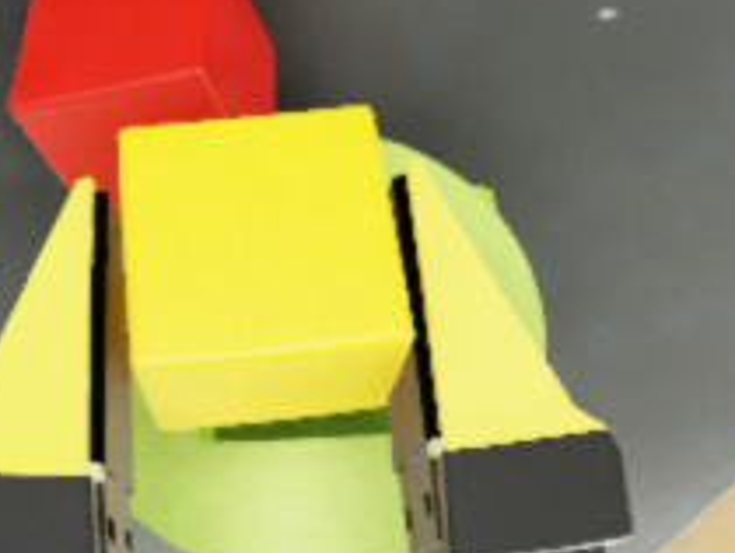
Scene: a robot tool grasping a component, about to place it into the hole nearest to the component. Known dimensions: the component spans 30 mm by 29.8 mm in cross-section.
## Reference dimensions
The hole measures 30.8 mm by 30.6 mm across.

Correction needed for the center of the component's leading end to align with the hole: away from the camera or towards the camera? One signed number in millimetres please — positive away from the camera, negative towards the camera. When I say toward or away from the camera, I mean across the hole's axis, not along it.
0.0

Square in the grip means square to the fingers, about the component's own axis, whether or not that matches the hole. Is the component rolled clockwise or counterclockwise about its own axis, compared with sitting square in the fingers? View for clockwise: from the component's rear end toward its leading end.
Counterclockwise

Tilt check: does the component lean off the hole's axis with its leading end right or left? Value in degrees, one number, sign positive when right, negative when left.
-7

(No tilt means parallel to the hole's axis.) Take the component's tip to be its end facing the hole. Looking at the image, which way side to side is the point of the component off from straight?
Left

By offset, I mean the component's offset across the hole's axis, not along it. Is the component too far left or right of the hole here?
left

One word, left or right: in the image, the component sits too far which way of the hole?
left

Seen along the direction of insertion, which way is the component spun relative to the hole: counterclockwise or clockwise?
It's spun counterclockwise.

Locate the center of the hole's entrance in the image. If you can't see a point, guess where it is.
[300, 340]

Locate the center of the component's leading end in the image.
[260, 316]

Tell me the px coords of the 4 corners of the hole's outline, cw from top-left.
[198, 251], [397, 239], [412, 432], [197, 442]

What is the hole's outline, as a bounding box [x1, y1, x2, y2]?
[197, 239, 412, 442]

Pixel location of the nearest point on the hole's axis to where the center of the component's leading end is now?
[290, 306]

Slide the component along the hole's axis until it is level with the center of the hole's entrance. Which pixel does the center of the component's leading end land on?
[274, 349]
